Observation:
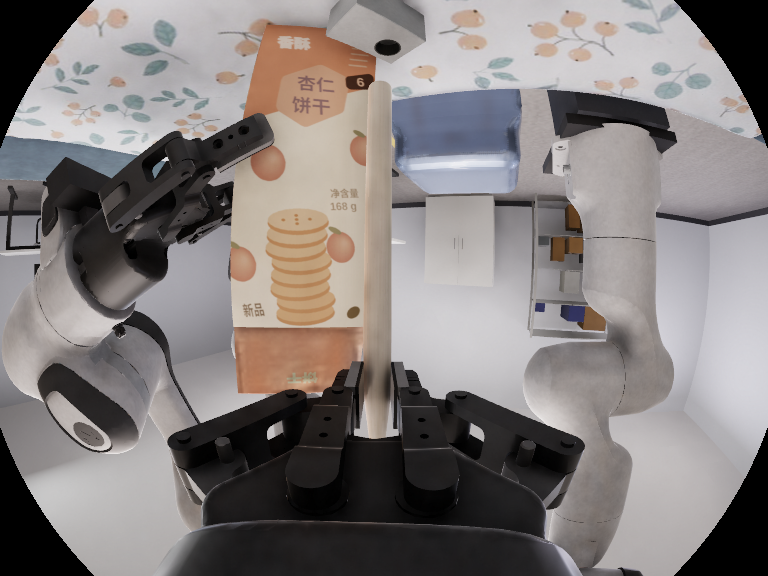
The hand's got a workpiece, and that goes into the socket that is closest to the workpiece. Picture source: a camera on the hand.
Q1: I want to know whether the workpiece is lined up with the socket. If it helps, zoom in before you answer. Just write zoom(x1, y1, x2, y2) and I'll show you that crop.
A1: zoom(290, 0, 460, 170)
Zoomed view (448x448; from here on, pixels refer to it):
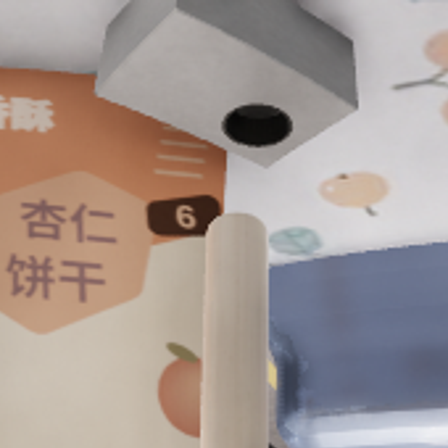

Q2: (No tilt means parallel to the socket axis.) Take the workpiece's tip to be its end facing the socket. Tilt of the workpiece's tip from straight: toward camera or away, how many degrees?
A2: Away, 6°

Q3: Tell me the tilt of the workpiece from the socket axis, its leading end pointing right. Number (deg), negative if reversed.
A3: -1
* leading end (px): (237, 223)
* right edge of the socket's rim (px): (289, 127)
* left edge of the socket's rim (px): (225, 125)
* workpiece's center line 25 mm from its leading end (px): (236, 296)
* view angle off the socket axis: 46°
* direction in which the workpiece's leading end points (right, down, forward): [0.01, -1.00, 0.02]
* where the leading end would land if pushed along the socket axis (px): (241, 126)
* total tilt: 6°
